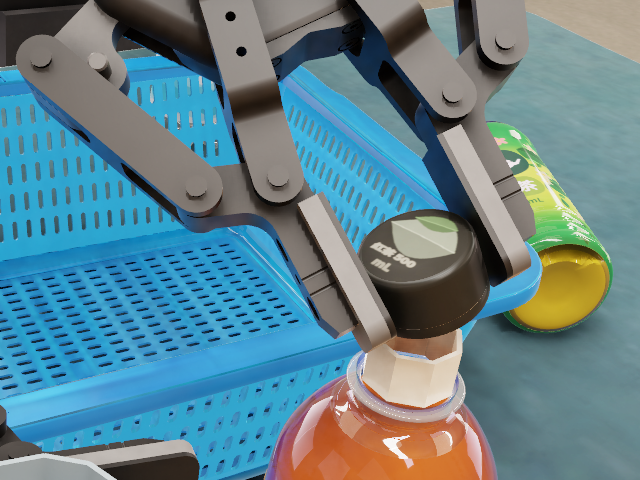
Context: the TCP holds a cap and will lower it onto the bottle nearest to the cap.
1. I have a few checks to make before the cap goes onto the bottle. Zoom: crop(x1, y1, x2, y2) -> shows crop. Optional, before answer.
crop(270, 190, 520, 440)
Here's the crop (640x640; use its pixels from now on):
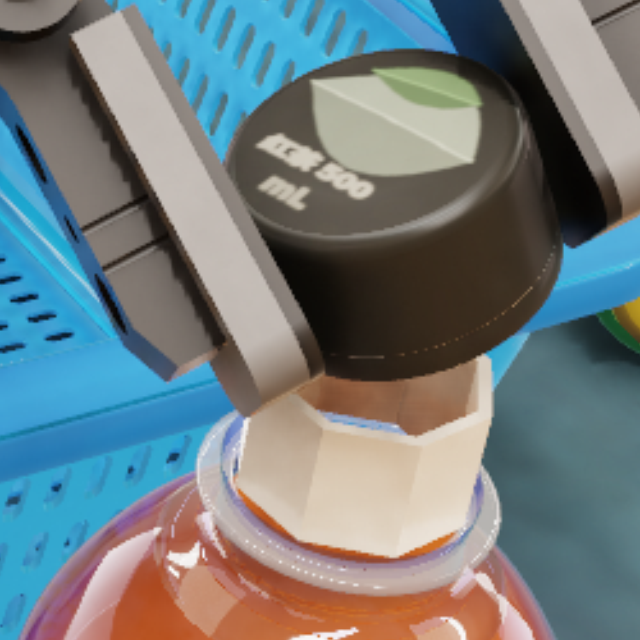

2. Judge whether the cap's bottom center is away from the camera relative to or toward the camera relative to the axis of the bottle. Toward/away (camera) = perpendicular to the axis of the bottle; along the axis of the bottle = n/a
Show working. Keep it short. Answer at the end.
Bottom at (407, 273), bottle at (378, 368)
Gap along the axis ≈ 13.3 mm
Pushed straight on, it lands at (382, 381)
Its miss has a component of 11.8 px toward the camera
Scale that way ≈ 5.74 px/mm
Offset = 11.8 / 5.74 = 2.1 mm
Answer: toward

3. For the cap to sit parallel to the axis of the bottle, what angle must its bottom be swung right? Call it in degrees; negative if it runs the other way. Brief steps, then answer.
Bottom at (407, 273)
10 mm back along its center line: (385, 196)
If it were straight, that would be at (427, 187)
The difference has a component of 38.7 px left
At about 10.52 px/mm, that's 38.7 / 10.52 = 3.7 mm
Its top leans asin(3.7 / 10) = 22° that way, so its bottom points right
Answer: -22

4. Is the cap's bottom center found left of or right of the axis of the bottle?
right

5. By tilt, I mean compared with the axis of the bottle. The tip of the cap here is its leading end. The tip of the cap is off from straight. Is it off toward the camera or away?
away

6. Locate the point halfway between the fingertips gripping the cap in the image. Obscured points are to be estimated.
(418, 242)

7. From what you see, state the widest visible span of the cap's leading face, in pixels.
315 px

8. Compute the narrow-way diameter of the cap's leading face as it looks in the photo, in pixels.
205 px

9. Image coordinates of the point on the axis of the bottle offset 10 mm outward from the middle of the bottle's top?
(396, 287)

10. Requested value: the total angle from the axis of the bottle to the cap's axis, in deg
24°
